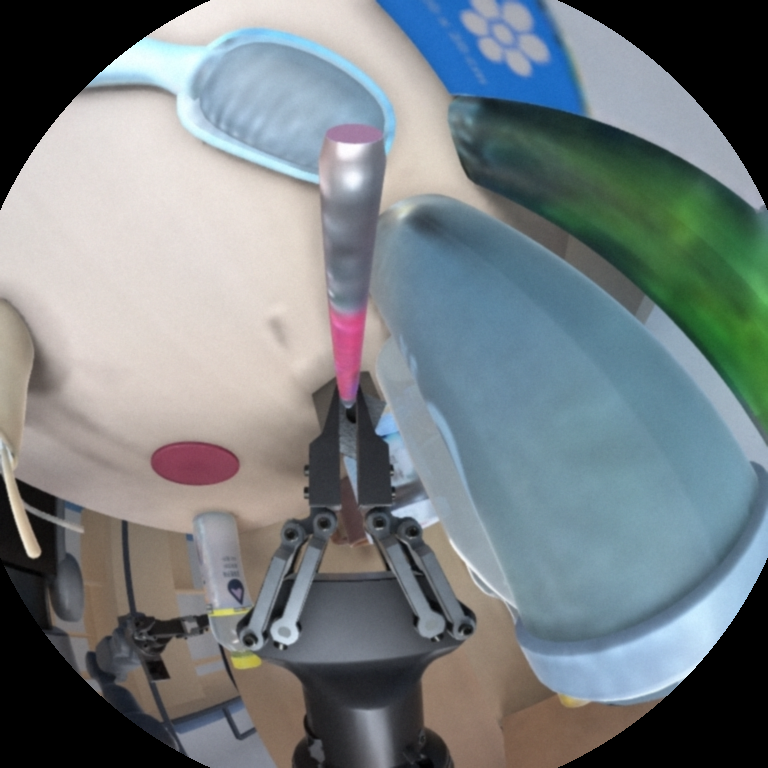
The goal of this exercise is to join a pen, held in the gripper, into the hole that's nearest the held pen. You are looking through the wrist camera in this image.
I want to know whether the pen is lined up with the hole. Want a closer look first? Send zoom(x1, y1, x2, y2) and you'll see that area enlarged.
zoom(290, 350, 390, 450)
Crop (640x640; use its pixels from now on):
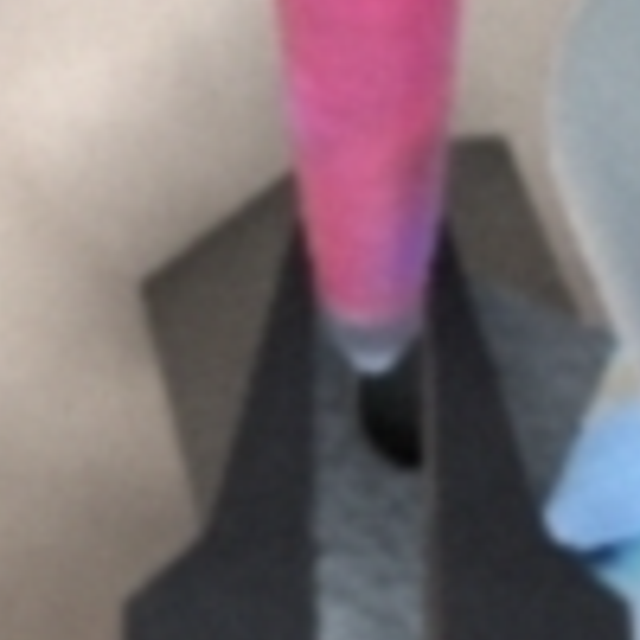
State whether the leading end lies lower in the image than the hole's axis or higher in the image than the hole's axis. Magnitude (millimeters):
higher, 3.9 mm
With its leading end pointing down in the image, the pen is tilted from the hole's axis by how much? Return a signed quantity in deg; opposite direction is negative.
9.5
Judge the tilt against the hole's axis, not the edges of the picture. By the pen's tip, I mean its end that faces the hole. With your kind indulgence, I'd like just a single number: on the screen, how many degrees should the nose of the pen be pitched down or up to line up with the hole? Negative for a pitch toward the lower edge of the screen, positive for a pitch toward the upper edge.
+9.5°
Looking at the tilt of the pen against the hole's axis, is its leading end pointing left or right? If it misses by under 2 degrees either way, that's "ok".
ok
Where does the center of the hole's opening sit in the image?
(425, 392)
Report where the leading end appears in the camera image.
(373, 349)
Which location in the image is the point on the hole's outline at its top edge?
(425, 316)
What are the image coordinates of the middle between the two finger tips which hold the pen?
(370, 204)
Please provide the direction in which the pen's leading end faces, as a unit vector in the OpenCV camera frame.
[-0.11, 0.30, 0.95]
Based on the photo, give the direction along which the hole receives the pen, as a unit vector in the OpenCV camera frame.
[-0.10, 0.14, 0.99]
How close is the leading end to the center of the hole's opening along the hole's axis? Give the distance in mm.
Can't tell exactly from nearly end-on: about 0 to 15 mm. A side view would help.
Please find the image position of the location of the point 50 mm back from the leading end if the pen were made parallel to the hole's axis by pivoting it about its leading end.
(357, 298)
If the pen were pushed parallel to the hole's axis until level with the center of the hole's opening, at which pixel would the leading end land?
(373, 351)
